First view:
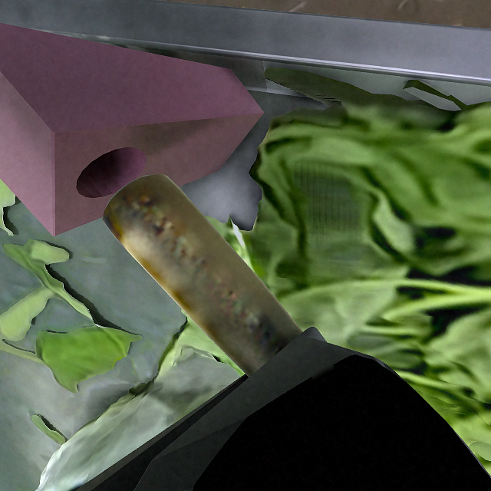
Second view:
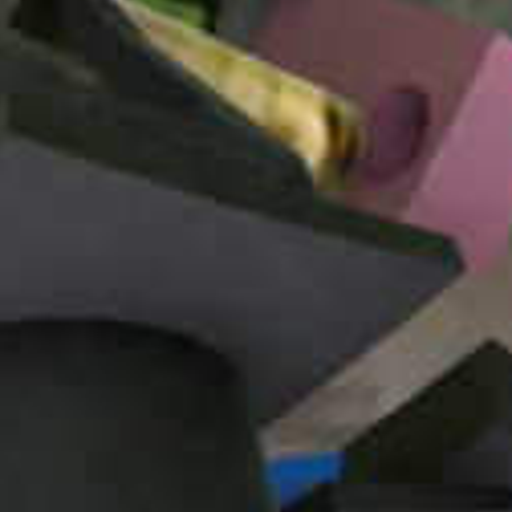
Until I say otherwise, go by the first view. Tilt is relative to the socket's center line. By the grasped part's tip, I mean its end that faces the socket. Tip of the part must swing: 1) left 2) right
2
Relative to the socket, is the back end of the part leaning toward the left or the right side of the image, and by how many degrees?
Toward the right side, 2 degrees
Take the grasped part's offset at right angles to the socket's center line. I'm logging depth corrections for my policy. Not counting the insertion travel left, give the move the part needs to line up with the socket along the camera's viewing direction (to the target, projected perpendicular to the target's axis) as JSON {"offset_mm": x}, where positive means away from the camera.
{"offset_mm": 11.6}
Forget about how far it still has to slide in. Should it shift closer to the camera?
No
